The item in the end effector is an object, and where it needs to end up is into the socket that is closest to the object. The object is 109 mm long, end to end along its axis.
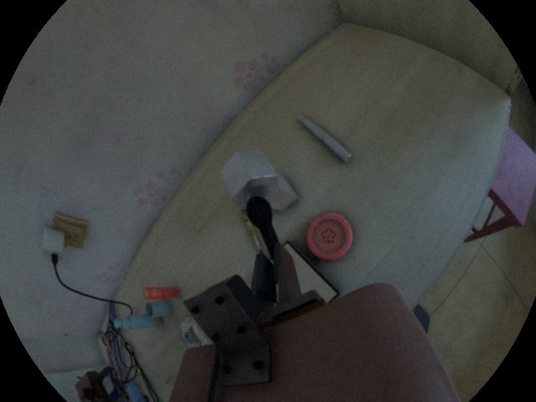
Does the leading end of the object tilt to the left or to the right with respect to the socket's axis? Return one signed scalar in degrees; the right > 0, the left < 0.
5

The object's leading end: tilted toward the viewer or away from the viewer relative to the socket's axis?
Away

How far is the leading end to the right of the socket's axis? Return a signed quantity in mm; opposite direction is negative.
-6

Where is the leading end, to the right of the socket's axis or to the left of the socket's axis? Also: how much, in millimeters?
6 mm left

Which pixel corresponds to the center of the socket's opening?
x=257, y=193

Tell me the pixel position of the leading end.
x=253, y=198

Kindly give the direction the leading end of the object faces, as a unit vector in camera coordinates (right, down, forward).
[-0.35, -0.78, 0.52]

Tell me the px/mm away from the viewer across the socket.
0.5

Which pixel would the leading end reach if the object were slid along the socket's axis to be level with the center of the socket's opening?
x=252, y=196
